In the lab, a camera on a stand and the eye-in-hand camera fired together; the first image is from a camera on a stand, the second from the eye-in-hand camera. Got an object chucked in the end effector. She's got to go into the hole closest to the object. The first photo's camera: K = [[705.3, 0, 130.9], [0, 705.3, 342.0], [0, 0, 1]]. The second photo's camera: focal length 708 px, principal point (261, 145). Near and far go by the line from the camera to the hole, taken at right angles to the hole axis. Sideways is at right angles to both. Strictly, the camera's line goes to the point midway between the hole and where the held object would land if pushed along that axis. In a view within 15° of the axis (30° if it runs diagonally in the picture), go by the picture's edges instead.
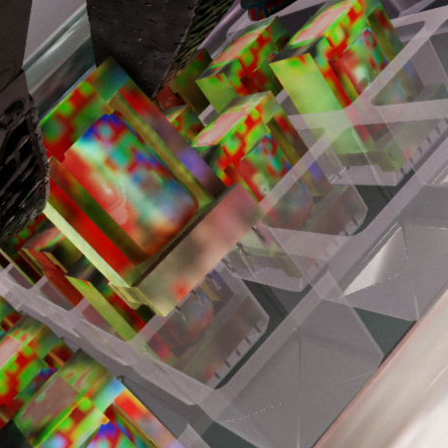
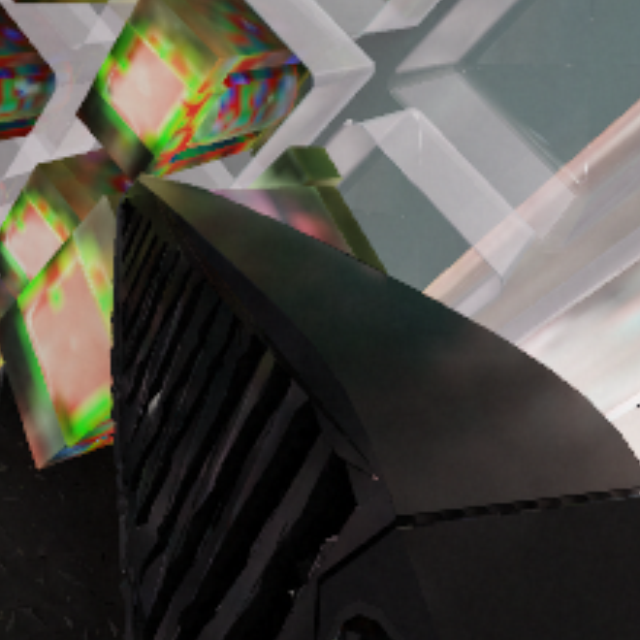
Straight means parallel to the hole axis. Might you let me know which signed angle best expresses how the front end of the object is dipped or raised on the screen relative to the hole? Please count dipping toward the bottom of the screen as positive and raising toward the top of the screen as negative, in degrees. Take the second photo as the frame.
+14°

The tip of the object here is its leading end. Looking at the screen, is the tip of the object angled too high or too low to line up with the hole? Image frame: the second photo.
Too low

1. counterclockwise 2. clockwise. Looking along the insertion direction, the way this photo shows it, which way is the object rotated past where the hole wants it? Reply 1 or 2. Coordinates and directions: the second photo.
2

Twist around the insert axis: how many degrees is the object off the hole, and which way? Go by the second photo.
4°, clockwise
